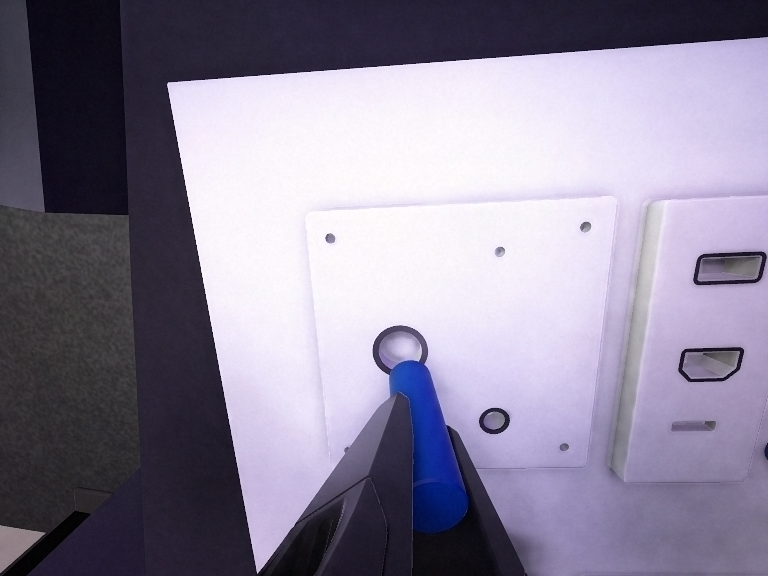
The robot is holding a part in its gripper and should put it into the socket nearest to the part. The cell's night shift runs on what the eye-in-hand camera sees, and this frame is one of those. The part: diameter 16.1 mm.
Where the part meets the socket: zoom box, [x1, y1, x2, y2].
[260, 260, 550, 550]
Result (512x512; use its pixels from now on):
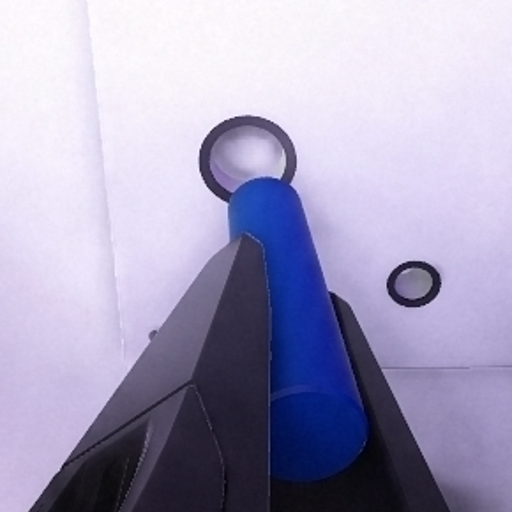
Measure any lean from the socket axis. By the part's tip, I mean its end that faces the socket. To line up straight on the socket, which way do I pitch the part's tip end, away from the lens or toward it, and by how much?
Away from the lens, 4°
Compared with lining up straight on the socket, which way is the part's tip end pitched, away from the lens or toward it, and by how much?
Toward the lens, 4°
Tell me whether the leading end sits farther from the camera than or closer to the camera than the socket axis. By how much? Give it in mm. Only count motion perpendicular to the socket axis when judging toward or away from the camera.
Farther, 8.7 mm
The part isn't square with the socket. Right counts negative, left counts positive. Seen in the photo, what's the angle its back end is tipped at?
-3°
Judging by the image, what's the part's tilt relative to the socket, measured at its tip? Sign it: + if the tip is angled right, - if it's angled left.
-3°
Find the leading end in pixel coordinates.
[264, 208]
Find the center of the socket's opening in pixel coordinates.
[247, 162]
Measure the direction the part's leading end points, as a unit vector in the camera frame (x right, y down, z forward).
[-0.02, -0.29, 0.96]
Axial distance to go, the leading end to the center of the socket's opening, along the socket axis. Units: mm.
5.2 mm
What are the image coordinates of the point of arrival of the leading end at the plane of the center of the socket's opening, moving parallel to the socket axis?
[263, 196]
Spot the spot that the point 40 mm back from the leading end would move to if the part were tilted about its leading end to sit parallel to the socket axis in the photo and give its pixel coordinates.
[278, 356]
